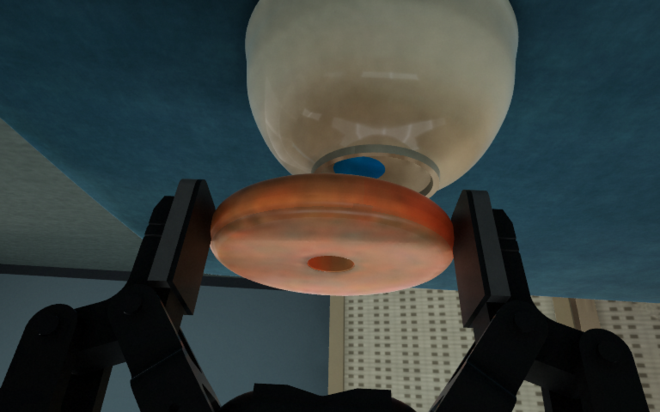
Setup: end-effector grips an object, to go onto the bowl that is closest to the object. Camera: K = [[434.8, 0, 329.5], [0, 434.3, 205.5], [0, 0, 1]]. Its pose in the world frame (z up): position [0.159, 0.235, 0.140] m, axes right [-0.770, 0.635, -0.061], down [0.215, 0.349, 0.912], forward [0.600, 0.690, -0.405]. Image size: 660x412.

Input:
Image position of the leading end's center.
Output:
[332, 230]
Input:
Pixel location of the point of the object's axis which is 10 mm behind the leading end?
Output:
[331, 254]
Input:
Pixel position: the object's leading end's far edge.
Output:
[334, 268]
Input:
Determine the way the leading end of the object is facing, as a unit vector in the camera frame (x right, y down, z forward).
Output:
[0.04, -0.89, 0.46]
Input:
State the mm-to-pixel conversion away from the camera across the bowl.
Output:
1.1
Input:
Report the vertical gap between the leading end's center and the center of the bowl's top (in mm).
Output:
20 mm
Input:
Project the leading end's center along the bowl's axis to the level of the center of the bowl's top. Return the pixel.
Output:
[335, 182]
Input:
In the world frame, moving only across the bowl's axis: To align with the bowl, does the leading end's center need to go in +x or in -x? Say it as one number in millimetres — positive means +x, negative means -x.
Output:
-12
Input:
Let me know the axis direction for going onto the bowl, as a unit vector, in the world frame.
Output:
[0.00, 0.00, -1.00]
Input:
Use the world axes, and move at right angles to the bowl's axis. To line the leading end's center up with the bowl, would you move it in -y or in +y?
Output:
+y
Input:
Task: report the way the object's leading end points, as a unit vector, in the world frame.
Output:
[0.05, 0.04, -1.00]
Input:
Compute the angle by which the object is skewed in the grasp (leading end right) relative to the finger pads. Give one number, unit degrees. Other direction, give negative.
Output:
0
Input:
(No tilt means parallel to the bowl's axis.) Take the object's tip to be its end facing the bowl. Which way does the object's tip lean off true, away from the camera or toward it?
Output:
Away
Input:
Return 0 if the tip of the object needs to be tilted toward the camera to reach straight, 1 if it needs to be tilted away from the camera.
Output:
0
